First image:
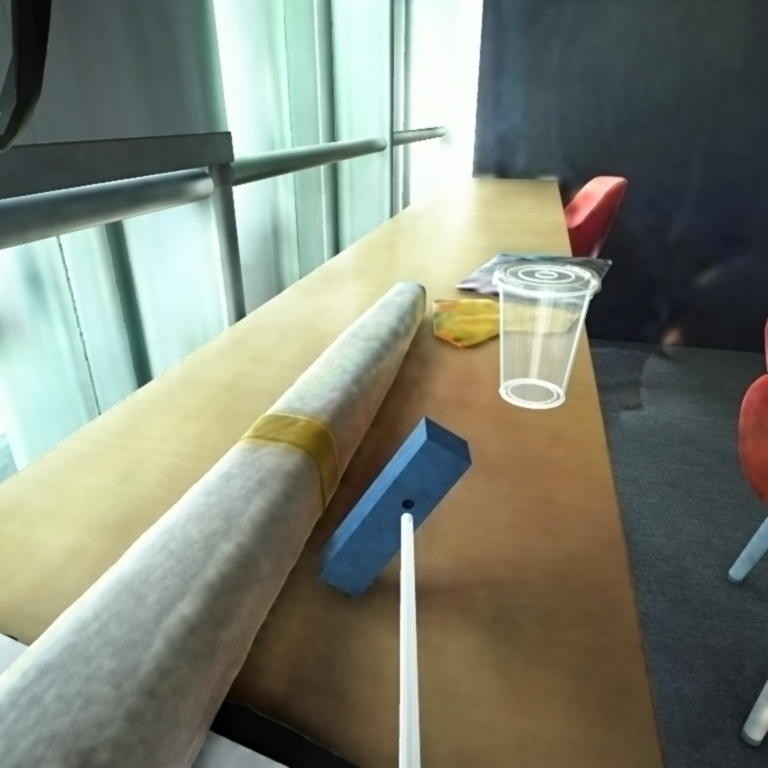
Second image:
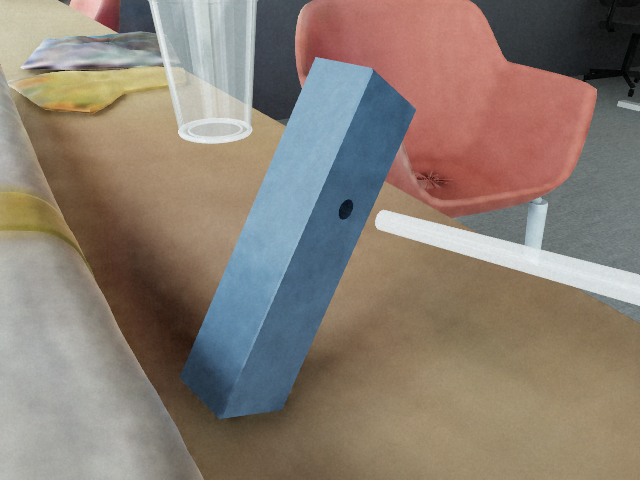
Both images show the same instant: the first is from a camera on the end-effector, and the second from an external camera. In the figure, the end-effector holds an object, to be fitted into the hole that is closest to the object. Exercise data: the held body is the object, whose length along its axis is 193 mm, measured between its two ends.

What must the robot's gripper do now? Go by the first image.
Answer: Swing the object's rear end 8° away from the camera, pivoting on its leading end. Shift the object 0.7 mm right and 2.3 mm away from the camera. Then push it straight in.
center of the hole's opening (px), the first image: [408, 504]
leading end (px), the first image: [407, 518]
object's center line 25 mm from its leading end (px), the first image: [407, 545]
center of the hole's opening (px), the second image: [346, 209]
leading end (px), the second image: [381, 220]
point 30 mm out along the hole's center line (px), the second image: [427, 246]
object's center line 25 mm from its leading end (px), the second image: [459, 241]
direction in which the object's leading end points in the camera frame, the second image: [-0.69, -0.24, 0.68]
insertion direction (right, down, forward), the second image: [-0.70, -0.37, 0.61]
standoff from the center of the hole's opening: 14.6 mm
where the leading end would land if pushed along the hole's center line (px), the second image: [344, 203]
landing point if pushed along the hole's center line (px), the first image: [406, 500]
